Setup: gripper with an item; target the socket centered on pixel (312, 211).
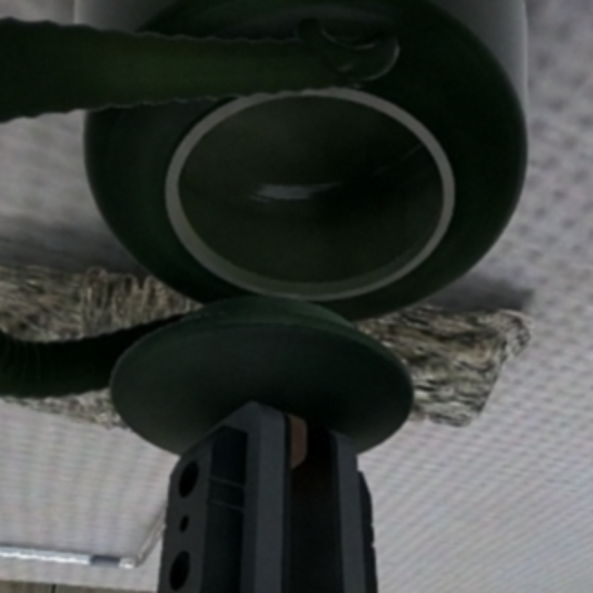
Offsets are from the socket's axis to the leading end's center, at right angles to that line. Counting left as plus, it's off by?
9.7 mm
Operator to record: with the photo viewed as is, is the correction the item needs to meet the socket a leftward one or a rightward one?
Rightward
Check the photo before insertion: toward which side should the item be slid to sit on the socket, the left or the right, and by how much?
The right, 9.7 mm
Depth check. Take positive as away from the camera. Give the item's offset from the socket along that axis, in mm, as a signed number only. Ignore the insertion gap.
+24.5
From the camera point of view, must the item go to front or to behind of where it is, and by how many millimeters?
To front, 24.5 mm
